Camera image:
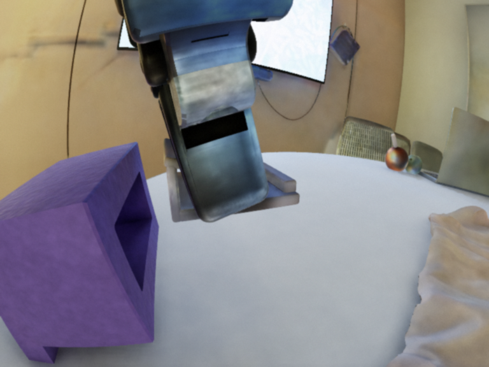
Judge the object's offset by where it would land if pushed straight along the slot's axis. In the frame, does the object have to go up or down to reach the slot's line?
It has to go down in the frame.
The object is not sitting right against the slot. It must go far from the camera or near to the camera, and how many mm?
Near to the camera, by 12 mm.
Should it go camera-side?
Yes.
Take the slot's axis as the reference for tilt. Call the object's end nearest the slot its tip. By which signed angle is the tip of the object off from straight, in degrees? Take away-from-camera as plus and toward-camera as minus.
-6°
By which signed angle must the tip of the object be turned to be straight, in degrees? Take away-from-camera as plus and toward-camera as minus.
+6°
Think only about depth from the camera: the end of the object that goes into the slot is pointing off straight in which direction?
Toward the camera
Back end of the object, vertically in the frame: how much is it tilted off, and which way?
5°, down
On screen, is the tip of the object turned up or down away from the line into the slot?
up
